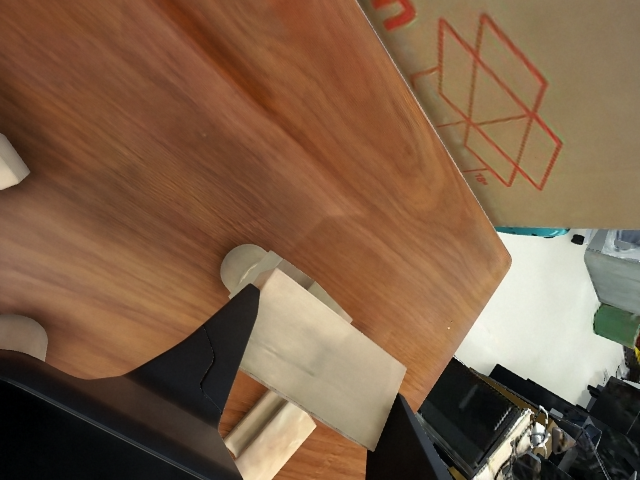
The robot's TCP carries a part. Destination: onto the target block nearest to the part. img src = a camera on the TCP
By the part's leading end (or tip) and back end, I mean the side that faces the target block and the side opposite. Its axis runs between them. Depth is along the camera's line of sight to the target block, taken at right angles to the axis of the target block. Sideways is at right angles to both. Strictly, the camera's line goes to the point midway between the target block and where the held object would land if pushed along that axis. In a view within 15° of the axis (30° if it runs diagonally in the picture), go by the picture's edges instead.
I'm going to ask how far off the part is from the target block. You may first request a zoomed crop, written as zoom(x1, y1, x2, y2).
zoom(180, 190, 470, 480)
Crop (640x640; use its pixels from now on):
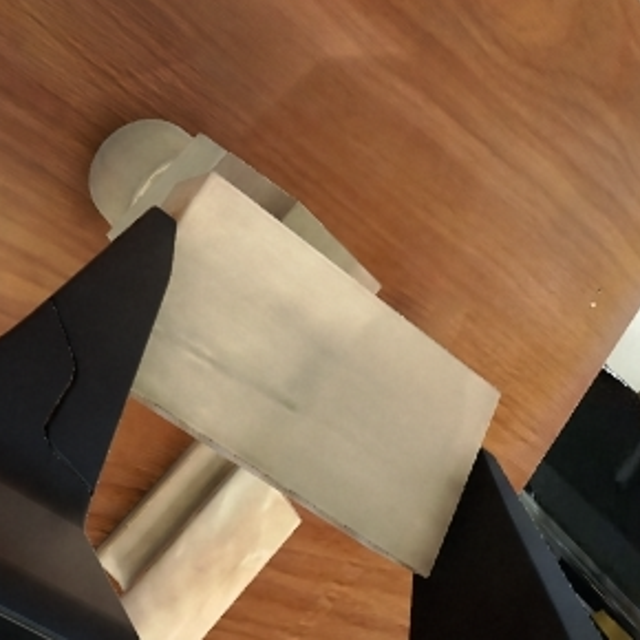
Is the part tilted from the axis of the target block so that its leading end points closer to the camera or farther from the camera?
farther
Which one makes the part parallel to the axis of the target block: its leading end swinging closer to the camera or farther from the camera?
closer
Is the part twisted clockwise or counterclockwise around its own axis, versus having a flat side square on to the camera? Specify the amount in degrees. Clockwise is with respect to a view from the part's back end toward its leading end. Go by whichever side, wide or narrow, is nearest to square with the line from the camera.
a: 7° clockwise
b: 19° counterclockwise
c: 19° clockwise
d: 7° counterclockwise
c
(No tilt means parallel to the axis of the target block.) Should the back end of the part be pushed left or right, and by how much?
Left, 16°
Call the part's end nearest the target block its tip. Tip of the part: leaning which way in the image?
Left
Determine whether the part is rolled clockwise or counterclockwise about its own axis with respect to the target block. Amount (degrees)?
1° counterclockwise
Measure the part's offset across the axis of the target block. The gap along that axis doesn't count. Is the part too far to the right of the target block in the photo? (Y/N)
N
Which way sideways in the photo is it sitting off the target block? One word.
left
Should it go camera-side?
No.
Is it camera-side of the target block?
Yes.
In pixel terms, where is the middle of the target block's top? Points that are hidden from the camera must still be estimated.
(290, 309)
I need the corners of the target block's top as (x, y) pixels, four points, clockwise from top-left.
(296, 199), (384, 285), (284, 410), (179, 337)
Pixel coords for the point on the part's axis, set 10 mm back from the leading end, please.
(309, 377)
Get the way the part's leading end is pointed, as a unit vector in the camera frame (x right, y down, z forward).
[-0.49, 0.18, 0.85]
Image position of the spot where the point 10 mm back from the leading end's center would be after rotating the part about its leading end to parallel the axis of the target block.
(311, 406)
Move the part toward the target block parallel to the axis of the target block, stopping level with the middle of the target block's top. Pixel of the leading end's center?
(233, 321)
